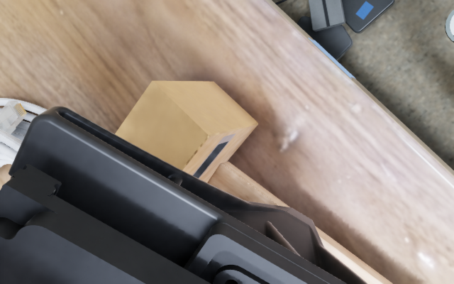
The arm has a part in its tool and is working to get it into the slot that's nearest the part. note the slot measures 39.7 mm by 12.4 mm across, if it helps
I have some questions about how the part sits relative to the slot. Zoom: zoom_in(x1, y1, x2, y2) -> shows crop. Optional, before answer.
zoom_in(120, 120, 260, 260)
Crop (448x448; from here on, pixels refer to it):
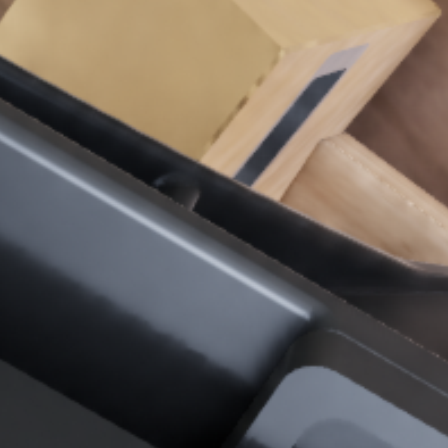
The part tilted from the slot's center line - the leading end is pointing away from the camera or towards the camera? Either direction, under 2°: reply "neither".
neither
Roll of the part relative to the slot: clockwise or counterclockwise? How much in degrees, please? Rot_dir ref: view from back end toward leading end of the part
Clockwise, 7.4°
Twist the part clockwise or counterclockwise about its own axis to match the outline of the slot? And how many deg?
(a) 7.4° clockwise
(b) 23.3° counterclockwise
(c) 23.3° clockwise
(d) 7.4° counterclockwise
d
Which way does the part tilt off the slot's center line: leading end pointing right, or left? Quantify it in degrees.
Left, 7.4°
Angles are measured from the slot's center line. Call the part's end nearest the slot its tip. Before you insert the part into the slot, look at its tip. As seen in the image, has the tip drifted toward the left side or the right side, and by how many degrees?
The left side, 7.4 degrees
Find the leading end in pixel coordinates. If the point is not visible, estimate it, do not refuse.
x=260, y=239
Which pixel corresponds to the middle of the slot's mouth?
x=251, y=171
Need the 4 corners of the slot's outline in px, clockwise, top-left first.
x=314, y=78, x=348, y=67, x=195, y=254, x=155, y=274
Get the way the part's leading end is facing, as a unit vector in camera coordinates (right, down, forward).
[-0.79, -0.58, 0.21]
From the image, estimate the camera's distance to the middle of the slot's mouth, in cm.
21.2 cm
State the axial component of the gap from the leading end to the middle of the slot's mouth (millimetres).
8 mm
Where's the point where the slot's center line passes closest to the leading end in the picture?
x=288, y=208
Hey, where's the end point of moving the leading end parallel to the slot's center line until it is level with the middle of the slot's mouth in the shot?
x=223, y=202
